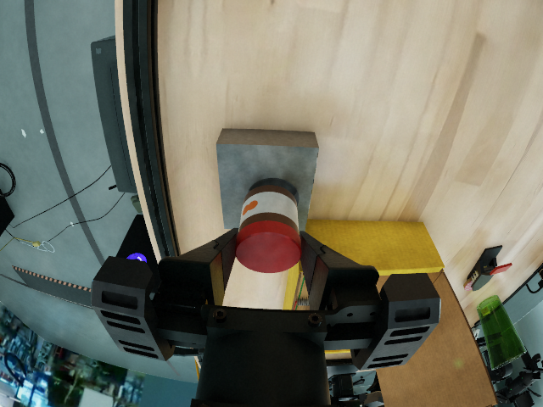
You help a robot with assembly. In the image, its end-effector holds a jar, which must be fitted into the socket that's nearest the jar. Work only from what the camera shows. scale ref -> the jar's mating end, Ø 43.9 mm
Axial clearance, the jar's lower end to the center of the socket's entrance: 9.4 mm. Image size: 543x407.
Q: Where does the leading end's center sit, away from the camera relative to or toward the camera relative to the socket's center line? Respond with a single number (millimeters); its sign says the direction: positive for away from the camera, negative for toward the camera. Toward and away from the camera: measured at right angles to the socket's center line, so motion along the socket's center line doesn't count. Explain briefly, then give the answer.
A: Leading end at x=269, y=204, socket at x=272, y=199
Gap along the axis ≈ 9.4 mm
Pushed straight in, it lands at x=270, y=197
Its miss has a component of 1.9 px toward the camera
Scale that way ≈ 0.91 px/mm
Offset = 1.9 / 0.91 = 2.1 mm
Final answer: -2.1
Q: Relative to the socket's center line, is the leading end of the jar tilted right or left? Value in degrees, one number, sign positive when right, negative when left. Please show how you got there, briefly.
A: Leading end at x=269, y=204
50 mm back along its center line: x=268, y=253
If it were straight, that would be at x=268, y=252
The difference has a component of 0.3 px left
At about 1.46 px/mm, that's 0.3 / 1.46 = 0.2 mm
Its tail end leans asin(0.2 / 50) = 0° that way
Final answer: 0
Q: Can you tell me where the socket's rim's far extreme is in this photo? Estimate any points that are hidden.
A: x=272, y=218
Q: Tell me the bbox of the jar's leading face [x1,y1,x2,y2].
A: [243, 184, 296, 222]
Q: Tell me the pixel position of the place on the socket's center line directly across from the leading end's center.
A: x=272, y=206
